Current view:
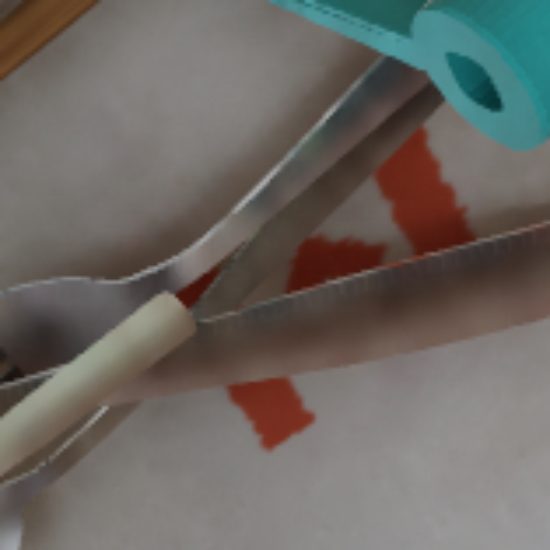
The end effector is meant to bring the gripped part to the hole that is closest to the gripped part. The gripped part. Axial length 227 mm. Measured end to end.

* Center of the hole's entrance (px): (474,81)
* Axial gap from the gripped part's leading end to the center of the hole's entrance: 33.1 mm
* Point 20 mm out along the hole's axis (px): (294,222)
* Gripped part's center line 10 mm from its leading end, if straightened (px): (109,366)
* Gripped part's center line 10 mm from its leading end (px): (108,365)
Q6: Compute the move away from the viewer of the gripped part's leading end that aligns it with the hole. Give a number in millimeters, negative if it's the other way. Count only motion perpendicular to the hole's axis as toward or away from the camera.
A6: -4.8
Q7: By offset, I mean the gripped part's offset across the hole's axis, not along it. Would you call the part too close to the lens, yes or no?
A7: No
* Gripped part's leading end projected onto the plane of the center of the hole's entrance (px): (459,92)
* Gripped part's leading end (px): (183,308)
